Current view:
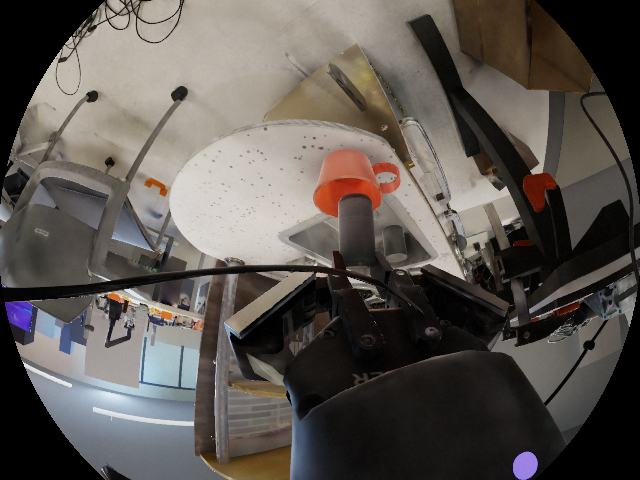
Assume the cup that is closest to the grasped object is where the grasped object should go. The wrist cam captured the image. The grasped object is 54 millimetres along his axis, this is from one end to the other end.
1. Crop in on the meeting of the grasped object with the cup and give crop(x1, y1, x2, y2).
crop(250, 100, 440, 290)
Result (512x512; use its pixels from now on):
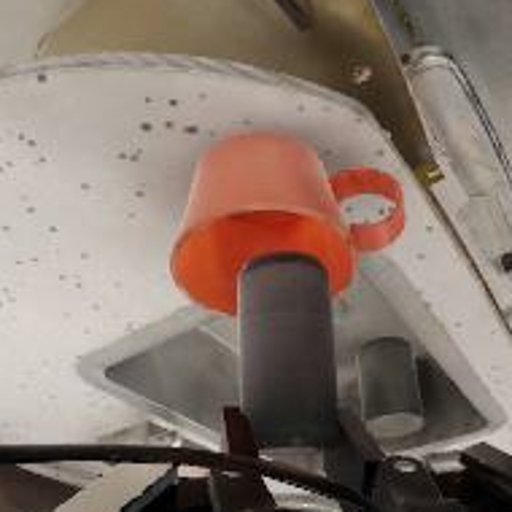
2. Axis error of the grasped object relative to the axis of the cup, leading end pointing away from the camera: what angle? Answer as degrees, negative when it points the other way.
-15.2
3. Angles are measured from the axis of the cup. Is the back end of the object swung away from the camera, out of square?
Yes
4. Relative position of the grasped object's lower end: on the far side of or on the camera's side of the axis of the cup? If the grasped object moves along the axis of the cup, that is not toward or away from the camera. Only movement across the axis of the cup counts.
Camera's side
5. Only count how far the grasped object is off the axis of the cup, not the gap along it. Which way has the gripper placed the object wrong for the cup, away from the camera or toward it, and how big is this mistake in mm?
Toward the camera, 6.1 mm.
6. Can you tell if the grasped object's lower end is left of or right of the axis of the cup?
Right
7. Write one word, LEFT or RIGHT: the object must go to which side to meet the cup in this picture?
LEFT
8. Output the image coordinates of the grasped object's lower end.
(282, 267)
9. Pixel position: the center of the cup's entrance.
(264, 270)
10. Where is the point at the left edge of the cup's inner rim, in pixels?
(178, 276)
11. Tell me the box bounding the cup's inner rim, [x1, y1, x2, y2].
[177, 211, 351, 318]
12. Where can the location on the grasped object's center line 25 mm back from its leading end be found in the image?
(287, 348)
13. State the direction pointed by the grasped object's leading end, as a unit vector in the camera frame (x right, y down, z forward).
[0.00, -0.98, 0.22]
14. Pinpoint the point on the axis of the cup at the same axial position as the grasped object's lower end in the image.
(265, 280)
